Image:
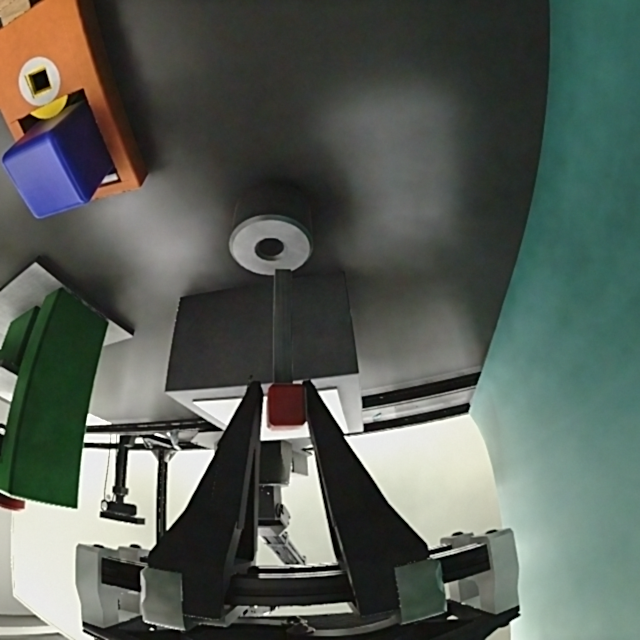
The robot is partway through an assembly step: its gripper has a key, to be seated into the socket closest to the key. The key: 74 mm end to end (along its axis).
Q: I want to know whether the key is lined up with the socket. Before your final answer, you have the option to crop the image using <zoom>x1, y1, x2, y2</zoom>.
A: <zoom>230, 200, 370, 340</zoom>
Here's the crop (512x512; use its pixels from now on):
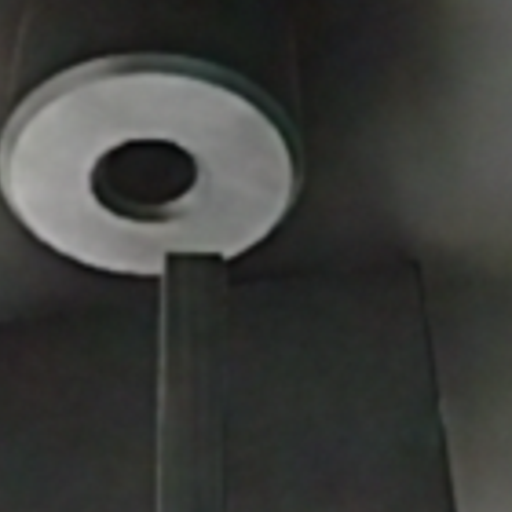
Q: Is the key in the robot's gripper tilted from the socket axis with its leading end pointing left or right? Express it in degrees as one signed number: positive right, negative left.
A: 0.2
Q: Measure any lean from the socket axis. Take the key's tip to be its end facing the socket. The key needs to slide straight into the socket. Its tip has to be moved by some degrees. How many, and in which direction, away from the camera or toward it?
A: 11.4 degrees, away from the camera.
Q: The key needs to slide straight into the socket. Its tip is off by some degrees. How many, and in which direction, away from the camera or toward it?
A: 11.4 degrees, toward the camera.
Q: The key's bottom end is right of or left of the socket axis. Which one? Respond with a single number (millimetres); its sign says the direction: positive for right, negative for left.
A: 6
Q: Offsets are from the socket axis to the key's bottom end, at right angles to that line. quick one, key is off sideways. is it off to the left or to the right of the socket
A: to the right
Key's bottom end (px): (192, 264)
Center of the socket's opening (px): (150, 181)
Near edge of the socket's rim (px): (150, 139)
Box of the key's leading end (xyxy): [160, 248, 224, 279]
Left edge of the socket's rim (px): (92, 181)
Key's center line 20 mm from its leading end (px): (191, 402)
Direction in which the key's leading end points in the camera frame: [-0.04, -0.93, 0.36]
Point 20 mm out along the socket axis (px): (146, 289)
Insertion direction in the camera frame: [-0.07, -0.84, 0.54]
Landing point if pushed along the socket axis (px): (192, 181)
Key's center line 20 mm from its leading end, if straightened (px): (192, 386)
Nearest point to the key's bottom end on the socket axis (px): (147, 265)
